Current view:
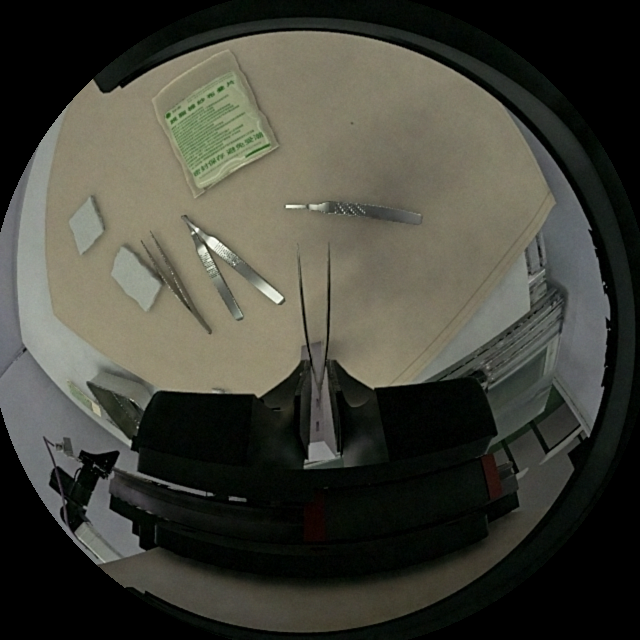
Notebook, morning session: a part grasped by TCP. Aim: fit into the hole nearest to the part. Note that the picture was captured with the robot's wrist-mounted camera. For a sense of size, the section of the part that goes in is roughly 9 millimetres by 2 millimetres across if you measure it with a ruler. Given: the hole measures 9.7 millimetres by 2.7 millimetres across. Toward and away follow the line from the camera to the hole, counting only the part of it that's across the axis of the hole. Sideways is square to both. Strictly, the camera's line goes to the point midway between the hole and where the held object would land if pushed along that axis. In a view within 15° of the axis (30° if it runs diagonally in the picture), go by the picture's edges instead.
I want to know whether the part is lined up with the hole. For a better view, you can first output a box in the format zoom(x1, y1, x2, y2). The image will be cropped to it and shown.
zoom(270, 340, 370, 440)
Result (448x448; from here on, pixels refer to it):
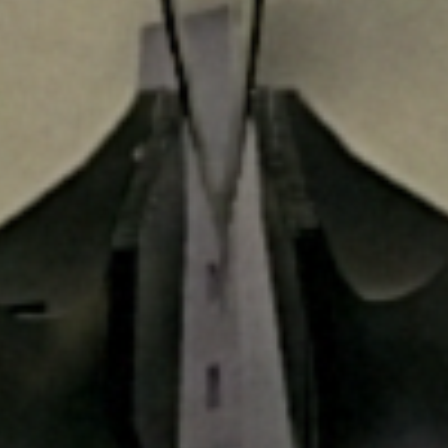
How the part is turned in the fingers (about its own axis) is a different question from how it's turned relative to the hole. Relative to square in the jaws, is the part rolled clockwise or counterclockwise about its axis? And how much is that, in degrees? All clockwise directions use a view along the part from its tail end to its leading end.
Hard to tell from this view: probably between 20° clockwise and 9° counterclockwise. I'd look again from closer, or from another side.
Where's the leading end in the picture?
(225, 304)
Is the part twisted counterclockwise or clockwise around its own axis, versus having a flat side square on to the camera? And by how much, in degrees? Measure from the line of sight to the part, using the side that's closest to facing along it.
Hard to tell from this view: probably between 2° clockwise and 27° counterclockwise. I'd look again from closer, or from another side.
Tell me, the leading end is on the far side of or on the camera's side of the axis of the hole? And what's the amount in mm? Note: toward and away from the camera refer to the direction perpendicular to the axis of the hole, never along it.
Camera's side, 7 mm
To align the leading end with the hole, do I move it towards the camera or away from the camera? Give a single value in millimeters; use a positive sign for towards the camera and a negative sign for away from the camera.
-7
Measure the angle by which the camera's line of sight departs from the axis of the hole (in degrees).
40°
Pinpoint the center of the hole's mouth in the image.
(212, 282)
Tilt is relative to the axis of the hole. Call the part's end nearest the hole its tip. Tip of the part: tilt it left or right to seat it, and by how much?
Right by 11°
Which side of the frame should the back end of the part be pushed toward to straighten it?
Left
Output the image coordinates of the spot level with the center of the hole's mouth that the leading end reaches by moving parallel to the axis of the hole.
(227, 308)
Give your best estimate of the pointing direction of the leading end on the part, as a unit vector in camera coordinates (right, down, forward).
[0.02, 0.75, 0.67]
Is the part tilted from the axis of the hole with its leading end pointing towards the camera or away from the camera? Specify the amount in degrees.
Away, 15°
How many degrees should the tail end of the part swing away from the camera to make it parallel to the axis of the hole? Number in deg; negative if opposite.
15
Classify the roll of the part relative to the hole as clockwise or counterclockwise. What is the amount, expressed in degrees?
Unclear from this view: probably between 17° clockwise and 13° counterclockwise. A closer look or another angle would help.
